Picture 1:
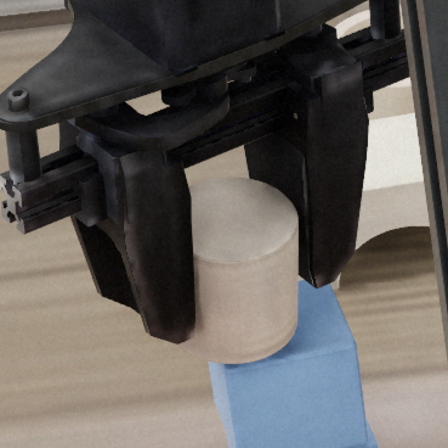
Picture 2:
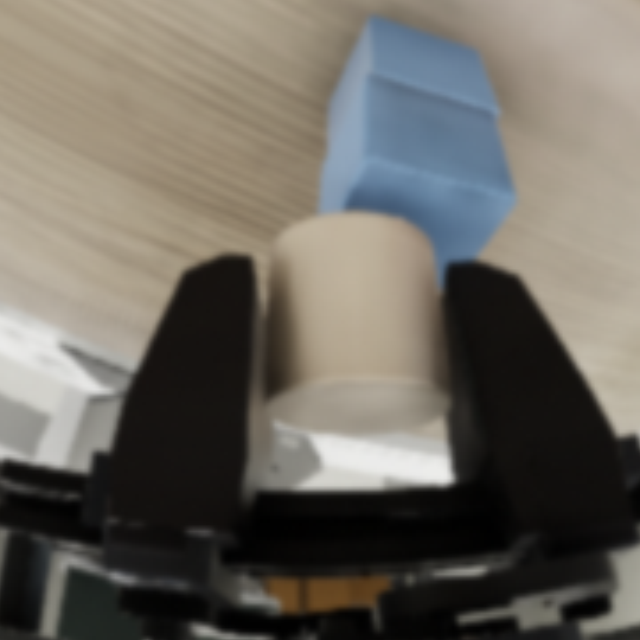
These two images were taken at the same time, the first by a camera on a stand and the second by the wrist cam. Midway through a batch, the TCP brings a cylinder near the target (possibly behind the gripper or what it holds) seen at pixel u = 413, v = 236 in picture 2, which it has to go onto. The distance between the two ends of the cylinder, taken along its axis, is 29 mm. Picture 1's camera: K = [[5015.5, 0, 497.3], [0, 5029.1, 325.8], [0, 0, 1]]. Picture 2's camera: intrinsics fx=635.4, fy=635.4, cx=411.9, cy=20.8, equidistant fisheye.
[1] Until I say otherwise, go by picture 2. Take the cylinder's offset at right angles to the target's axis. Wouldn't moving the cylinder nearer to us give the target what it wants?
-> No
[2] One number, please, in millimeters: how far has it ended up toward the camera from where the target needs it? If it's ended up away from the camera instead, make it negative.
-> +0.7 mm
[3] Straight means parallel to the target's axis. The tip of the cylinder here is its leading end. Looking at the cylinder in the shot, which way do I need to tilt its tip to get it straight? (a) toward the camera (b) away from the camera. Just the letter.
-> b
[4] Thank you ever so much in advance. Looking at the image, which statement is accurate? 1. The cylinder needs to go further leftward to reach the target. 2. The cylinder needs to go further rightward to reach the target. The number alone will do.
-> 2
